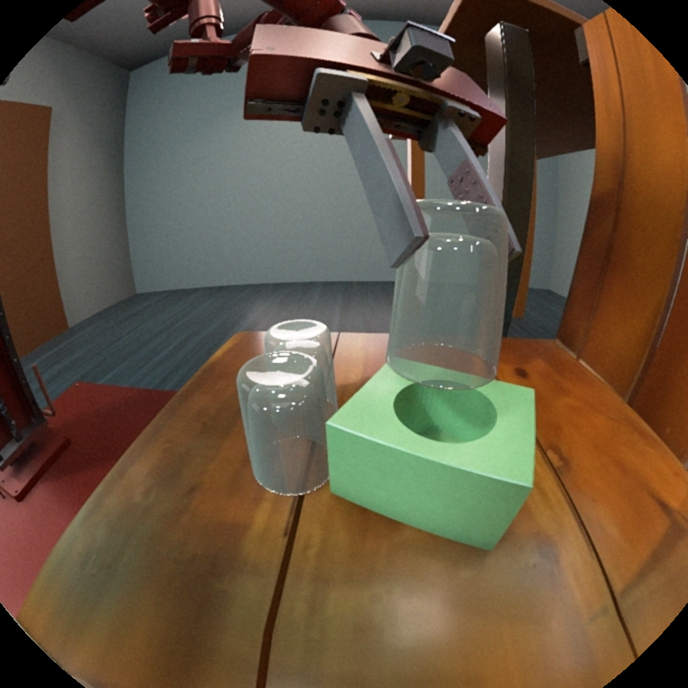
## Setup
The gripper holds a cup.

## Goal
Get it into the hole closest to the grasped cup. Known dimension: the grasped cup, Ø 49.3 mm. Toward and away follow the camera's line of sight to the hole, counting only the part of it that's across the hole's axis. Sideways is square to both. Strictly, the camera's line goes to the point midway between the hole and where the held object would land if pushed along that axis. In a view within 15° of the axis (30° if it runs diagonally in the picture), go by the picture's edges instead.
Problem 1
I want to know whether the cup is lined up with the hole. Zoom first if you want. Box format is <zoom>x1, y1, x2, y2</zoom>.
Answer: <zoom>260, 180, 660, 580</zoom>
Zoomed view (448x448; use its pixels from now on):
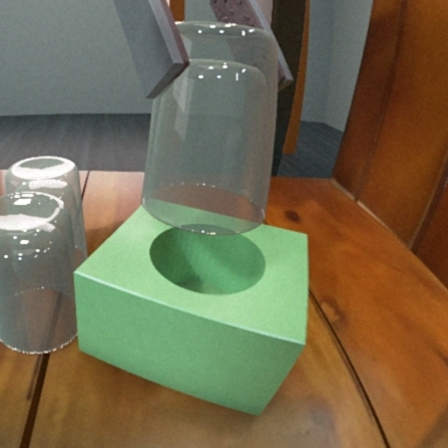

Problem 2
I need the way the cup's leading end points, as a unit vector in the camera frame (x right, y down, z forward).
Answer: [-0.02, 0.94, 0.34]

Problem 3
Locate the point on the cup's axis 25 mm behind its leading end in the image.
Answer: (211, 142)

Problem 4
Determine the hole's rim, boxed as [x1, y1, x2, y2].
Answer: [149, 223, 265, 295]

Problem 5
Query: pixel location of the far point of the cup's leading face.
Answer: (207, 186)

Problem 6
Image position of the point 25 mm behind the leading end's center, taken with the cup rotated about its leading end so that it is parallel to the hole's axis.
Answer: (211, 144)

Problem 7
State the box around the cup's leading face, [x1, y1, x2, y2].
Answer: [140, 184, 264, 236]

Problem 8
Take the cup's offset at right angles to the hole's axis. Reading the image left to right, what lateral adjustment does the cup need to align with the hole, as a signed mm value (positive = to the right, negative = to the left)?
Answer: +5.5 mm

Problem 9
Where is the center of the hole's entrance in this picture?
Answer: (208, 254)

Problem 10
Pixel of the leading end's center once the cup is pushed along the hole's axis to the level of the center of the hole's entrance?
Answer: (195, 254)

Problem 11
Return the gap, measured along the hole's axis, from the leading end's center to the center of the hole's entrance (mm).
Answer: 23.2

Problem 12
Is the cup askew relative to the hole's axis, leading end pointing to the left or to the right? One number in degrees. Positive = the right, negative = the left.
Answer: 0

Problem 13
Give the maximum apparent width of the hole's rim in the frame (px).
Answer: 117

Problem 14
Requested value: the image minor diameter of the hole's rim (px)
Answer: 69

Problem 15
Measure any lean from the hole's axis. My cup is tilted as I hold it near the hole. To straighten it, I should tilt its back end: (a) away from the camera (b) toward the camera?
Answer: b

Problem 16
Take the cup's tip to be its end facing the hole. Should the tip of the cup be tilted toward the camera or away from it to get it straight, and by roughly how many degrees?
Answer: Away from the camera, 4°

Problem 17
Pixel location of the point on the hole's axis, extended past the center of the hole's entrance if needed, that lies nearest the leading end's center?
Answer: (217, 206)

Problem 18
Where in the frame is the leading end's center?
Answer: (203, 206)

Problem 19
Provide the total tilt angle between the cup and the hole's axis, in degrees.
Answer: 4
